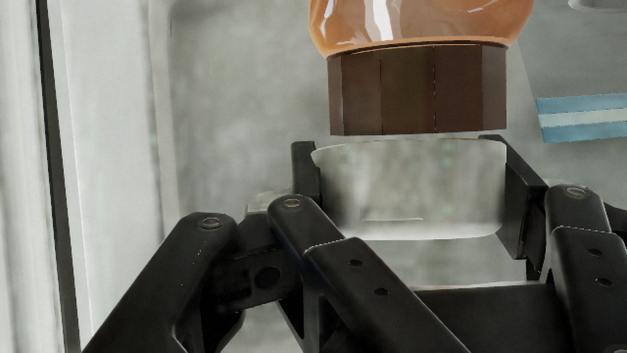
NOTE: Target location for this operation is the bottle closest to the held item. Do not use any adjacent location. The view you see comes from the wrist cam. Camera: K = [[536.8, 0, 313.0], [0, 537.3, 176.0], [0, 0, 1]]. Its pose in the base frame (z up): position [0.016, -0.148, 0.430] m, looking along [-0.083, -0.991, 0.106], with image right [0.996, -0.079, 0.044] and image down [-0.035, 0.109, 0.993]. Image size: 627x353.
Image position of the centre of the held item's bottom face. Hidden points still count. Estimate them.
(405, 150)
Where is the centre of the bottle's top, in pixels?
(415, 132)
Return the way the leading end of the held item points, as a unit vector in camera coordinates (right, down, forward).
[-0.02, -1.00, 0.06]
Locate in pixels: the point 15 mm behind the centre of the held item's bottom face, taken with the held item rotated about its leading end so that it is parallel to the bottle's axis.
(406, 202)
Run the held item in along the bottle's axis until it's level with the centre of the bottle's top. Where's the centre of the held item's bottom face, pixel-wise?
(405, 132)
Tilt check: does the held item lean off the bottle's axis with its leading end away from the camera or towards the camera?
away
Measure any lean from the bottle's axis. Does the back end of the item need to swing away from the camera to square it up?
Yes
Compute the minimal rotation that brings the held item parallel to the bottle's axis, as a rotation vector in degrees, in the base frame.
[10, 0, 0]
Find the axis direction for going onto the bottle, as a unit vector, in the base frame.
[0.00, 0.00, -1.00]
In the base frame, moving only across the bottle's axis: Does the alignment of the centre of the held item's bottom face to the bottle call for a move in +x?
yes
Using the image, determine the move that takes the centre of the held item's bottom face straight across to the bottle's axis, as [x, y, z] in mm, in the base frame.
[2.7, 2.9, 0.0]
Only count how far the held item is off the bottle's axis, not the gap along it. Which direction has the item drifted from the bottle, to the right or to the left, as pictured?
It has drifted to the left.
